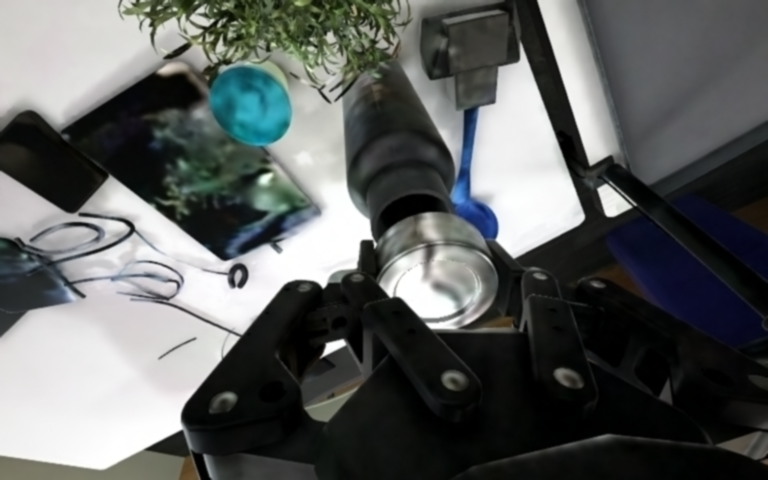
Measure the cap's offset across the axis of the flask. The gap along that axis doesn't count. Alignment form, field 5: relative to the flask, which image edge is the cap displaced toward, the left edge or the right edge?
Right edge

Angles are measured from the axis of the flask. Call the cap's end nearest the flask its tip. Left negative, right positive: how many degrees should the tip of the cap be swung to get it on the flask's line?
-2°

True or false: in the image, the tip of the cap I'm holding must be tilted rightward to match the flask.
False

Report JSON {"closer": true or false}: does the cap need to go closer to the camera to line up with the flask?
{"closer": true}

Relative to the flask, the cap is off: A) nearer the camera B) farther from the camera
B

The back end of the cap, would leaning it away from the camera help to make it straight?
Yes

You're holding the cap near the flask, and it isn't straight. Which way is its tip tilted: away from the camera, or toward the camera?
away

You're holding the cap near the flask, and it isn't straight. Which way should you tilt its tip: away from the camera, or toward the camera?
toward
